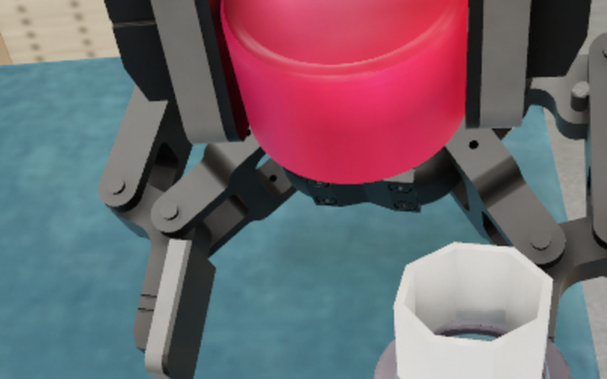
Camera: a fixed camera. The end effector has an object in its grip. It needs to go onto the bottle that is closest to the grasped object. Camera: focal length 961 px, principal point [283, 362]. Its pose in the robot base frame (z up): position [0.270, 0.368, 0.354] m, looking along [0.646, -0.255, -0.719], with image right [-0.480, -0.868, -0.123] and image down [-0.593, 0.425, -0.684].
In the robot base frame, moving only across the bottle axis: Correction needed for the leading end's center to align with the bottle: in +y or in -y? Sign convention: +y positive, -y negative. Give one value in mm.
-10.8
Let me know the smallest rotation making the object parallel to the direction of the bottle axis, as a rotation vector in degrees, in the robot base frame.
[10, 14, 0]
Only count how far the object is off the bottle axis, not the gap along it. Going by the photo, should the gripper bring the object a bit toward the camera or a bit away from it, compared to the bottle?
A bit toward the camera, 4.2 mm.
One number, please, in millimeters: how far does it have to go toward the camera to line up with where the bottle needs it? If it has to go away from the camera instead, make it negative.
+4.2 mm
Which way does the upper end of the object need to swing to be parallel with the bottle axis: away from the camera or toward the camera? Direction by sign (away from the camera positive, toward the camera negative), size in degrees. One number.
17
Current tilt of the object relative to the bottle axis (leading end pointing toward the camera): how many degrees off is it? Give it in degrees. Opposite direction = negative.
-17
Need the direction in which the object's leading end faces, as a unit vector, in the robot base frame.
[0.24, -0.17, -0.96]
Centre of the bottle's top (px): [473, 292]
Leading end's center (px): [356, 92]
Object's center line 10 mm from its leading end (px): [349, 37]
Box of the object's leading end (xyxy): [246, 9, 469, 184]
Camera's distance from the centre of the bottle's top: 15.0 cm
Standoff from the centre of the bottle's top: 33.2 mm
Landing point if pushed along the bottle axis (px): [370, 278]
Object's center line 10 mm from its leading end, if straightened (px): [350, 22]
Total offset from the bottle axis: 16.3 mm
